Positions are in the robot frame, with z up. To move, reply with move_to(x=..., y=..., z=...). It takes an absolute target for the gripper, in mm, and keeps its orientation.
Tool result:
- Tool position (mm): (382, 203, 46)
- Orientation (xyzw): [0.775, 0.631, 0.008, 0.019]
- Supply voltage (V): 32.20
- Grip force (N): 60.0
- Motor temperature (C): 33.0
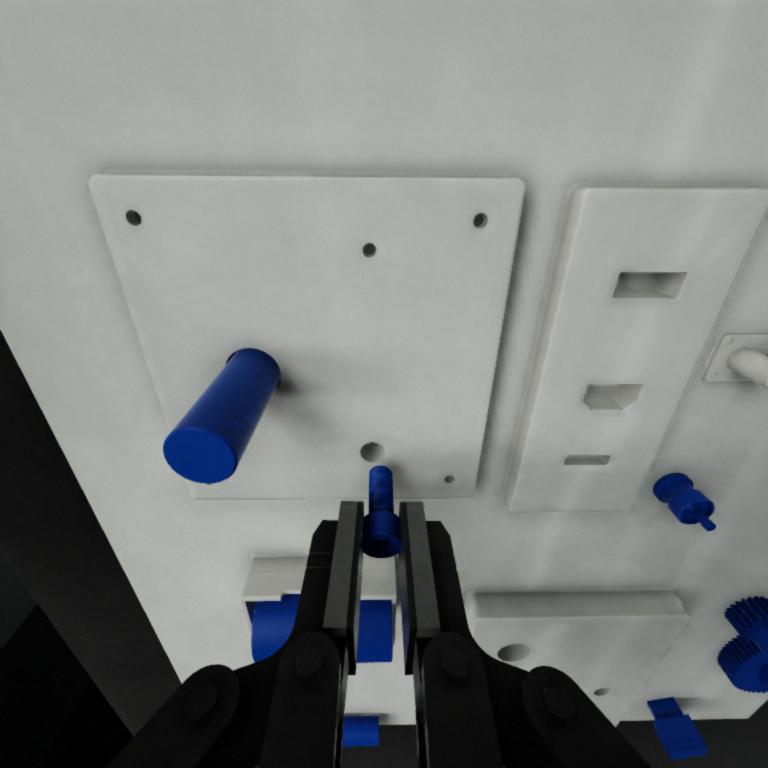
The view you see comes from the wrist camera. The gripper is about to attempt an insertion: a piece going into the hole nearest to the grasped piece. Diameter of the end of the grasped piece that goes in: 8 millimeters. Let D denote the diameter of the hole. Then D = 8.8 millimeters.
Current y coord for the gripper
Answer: 203 mm
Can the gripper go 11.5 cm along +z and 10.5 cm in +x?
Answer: move_to(x=487, y=203, z=161)
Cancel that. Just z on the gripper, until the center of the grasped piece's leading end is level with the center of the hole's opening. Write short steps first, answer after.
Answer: Now at (382, 203, 46)
Move by (0, 0, -6)
x: 382 + 0 = 382
y: 203 + 0 = 203
z: 46 - 6 = 40
Answer: move_to(x=382, y=203, z=40)
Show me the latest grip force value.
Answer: 60.0 N
